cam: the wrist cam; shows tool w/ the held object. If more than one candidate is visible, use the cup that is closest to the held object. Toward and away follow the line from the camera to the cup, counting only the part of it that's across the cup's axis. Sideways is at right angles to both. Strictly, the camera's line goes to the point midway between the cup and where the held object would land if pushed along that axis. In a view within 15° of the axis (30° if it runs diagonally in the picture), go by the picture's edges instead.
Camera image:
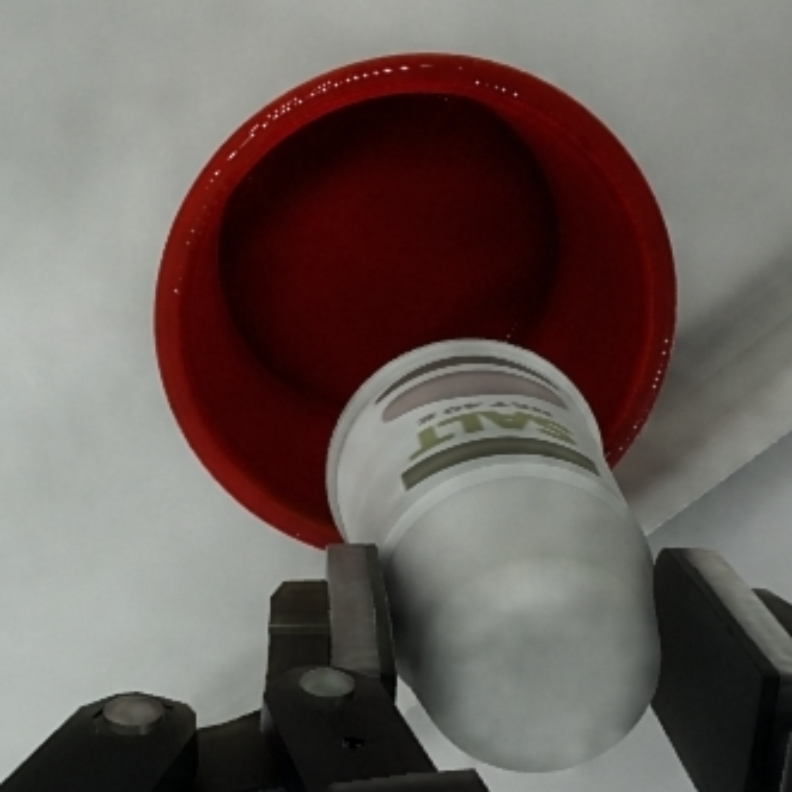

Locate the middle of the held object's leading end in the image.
(462, 471)
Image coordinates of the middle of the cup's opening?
(412, 325)
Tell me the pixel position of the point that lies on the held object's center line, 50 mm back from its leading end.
(514, 603)
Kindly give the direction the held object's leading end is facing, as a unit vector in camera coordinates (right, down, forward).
[0.02, -0.36, 0.93]
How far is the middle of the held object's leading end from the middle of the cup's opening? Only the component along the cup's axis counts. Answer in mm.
Unclear when looking along the axis: about 4 to 28 mm. A side view would settle it.
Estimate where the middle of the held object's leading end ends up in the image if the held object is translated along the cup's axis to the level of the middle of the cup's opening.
(449, 434)
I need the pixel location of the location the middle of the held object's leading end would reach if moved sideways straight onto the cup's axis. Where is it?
(423, 353)
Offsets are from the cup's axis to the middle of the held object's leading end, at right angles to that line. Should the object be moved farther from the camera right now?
No
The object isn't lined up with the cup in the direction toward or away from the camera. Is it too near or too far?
Too far
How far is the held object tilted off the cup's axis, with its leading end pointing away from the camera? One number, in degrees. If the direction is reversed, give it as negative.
-1
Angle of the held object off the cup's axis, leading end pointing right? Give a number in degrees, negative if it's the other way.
0
